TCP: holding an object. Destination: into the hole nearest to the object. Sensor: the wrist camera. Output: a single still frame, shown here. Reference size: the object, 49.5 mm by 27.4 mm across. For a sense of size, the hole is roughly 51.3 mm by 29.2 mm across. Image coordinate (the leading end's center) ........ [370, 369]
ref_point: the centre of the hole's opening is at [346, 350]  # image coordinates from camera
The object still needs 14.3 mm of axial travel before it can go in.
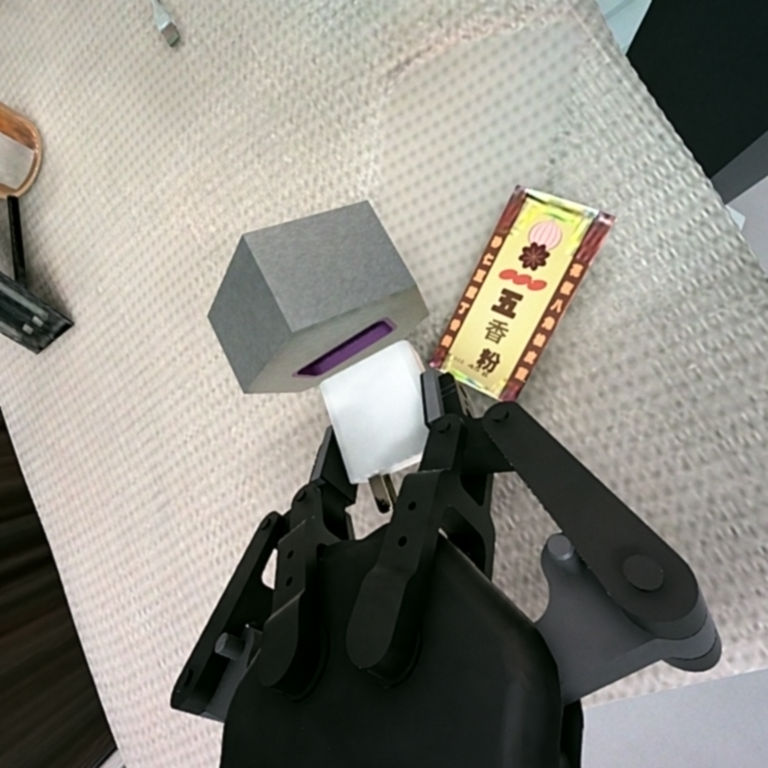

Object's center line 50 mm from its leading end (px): [406, 462]
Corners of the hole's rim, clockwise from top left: [292, 374], [381, 318], [394, 330], [319, 376]
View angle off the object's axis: 66 degrees
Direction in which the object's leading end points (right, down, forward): [-0.34, -0.87, 0.36]
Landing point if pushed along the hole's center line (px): [357, 345]
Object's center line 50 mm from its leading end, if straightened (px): [417, 457]

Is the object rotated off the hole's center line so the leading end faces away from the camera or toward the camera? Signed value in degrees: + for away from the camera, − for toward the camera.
14

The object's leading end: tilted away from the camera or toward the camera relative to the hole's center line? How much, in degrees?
Away, 14 degrees

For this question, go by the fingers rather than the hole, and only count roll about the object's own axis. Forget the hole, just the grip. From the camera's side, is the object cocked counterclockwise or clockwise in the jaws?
clockwise

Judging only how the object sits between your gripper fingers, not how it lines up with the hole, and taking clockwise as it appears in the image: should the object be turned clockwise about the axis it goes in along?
No

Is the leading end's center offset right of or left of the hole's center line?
Right

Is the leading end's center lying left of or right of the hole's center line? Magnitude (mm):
Right, 6.2 mm

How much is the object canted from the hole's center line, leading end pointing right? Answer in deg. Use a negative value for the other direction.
7

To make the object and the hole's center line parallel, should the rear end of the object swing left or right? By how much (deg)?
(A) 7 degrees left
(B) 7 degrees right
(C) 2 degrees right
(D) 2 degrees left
B

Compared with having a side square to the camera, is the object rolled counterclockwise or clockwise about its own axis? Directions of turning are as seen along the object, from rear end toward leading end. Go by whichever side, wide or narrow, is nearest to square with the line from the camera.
Counterclockwise
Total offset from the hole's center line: 6.3 mm
